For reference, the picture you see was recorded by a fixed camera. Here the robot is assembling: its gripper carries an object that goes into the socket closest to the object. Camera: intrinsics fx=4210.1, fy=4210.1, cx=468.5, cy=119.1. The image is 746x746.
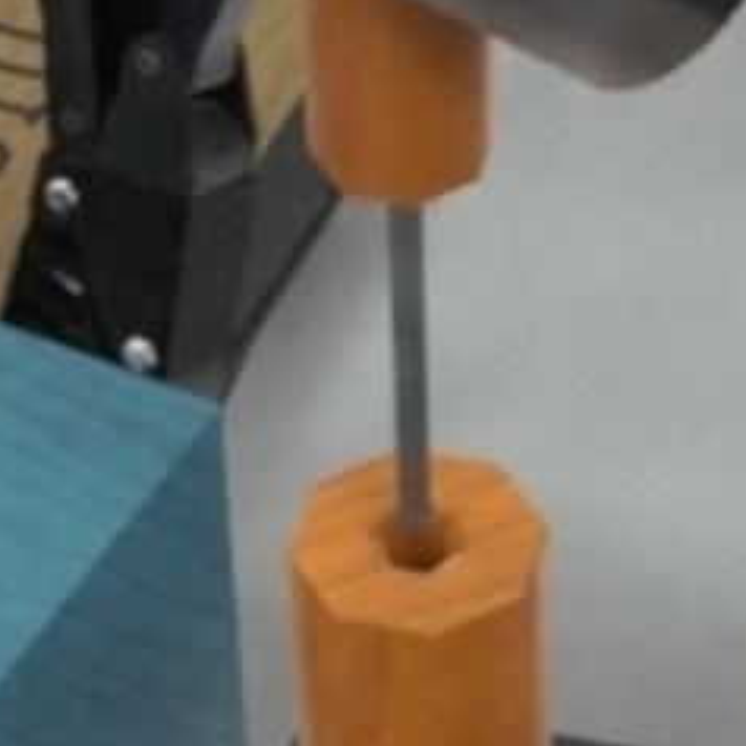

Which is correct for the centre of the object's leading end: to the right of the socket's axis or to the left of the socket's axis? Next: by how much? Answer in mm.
0.2 mm left

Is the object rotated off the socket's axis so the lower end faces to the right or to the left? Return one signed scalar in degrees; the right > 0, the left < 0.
0

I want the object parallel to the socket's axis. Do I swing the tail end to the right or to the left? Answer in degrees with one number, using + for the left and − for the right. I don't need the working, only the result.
0

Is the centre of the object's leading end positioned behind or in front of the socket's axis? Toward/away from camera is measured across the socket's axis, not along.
In front

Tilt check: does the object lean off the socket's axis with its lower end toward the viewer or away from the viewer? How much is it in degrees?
5 degrees away

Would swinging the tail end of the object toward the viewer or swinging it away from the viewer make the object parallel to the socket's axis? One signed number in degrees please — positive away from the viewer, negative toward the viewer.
+5

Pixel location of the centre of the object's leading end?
[414, 524]

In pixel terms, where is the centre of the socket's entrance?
[417, 537]

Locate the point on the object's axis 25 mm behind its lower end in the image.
[409, 337]

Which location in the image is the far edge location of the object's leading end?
[414, 509]

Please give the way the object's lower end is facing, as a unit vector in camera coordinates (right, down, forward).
[0.01, 0.69, 0.72]

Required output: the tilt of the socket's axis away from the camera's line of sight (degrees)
44

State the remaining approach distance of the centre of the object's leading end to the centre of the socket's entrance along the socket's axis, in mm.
6.9 mm

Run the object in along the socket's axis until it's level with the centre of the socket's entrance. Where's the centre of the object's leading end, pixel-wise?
[416, 578]

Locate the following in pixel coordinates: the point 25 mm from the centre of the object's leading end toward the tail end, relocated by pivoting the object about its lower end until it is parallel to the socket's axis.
[407, 317]
